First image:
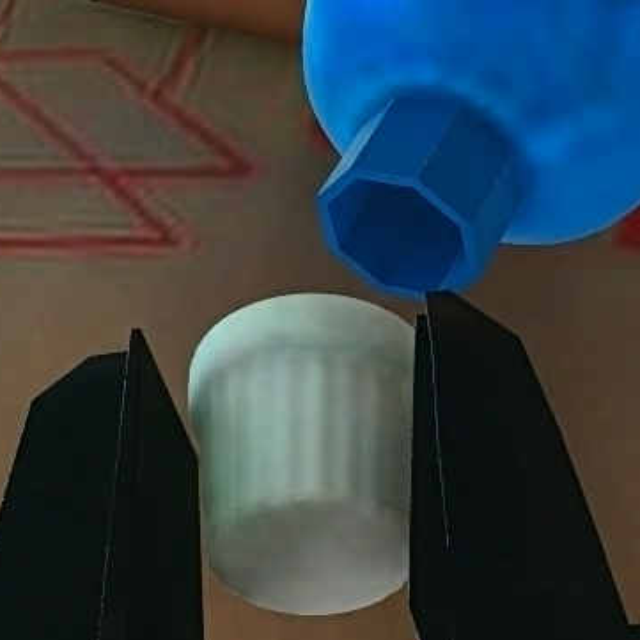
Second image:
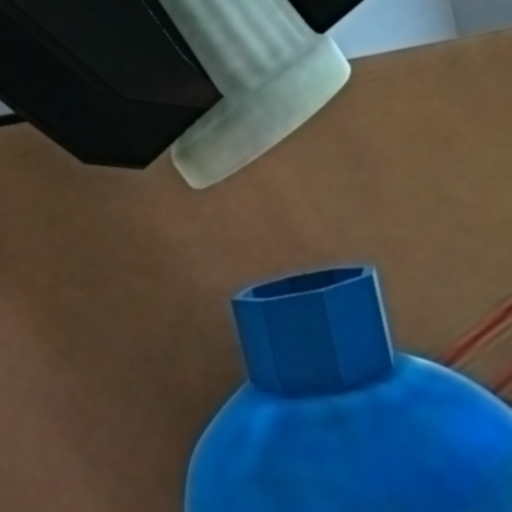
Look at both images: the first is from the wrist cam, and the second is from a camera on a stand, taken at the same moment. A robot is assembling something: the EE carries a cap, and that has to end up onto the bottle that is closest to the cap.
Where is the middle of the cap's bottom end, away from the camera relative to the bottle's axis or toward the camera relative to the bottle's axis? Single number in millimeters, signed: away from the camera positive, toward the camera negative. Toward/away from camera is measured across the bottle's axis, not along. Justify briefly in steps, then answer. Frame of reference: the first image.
The first image: leading end at [313, 374], bottle at [397, 237]
The second image: leading end at [268, 134], bottle at [301, 282]
Let g be the gap along the axis, d the offset away from the first image's camera, and s the offset to the right in the first image
s ≈ -0.1 mm
In the first image it looks 16.8 mm out along the axis: 0.78 g + 0.63 d = 16.8
In the second image it looks 21.3 mm out along the axis: 0.99 g + 0.15 d - 0.01 s = 21.3
Solving: g = 21.5 mm, d = 0.0 mm
=> 0.0
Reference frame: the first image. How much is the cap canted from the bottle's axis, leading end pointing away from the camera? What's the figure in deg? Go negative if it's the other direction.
+13
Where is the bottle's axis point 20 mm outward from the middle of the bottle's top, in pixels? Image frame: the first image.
[320, 364]
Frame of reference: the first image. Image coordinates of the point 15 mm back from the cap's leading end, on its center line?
[312, 487]
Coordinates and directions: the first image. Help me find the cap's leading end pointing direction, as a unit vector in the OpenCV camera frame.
[0.01, -0.75, 0.66]
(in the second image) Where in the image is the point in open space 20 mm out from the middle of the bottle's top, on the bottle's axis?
[270, 144]
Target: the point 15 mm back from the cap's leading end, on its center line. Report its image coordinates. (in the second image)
[204, 44]
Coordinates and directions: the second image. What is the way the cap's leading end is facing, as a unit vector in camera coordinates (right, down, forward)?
[0.62, 0.76, 0.19]
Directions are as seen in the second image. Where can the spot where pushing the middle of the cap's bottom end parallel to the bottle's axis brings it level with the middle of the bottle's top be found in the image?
[302, 282]
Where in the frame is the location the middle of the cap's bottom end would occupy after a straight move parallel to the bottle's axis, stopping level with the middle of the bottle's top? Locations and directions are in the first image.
[396, 237]
